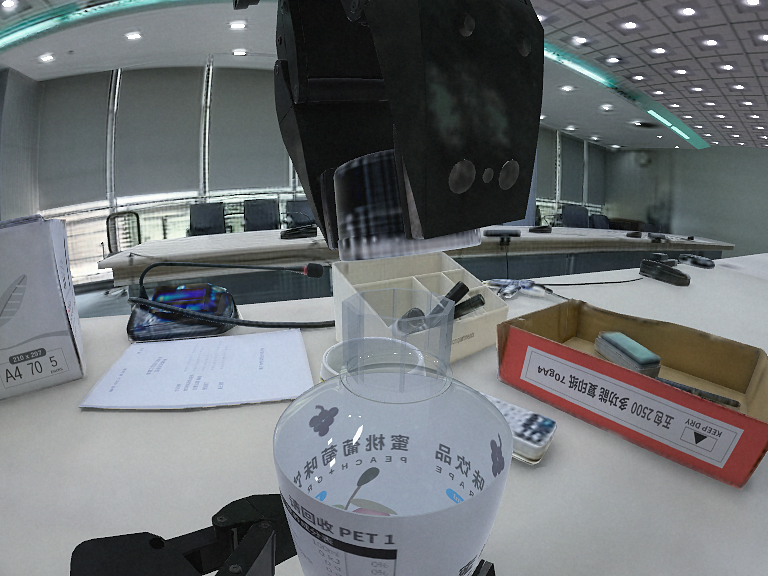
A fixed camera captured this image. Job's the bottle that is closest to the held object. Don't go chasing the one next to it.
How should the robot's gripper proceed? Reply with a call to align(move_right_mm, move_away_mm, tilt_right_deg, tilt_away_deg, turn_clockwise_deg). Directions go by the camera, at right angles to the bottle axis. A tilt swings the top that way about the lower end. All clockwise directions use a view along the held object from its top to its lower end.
align(-2.4, -0.5, 8, -6, 0)
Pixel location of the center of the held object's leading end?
[411, 251]
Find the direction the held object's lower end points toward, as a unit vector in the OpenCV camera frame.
[0.13, 0.98, 0.13]
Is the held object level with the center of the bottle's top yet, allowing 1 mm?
no
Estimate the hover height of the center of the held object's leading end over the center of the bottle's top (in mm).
11.5 mm
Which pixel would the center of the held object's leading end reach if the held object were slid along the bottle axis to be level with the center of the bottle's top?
[409, 300]
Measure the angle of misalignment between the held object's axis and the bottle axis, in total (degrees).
10 degrees
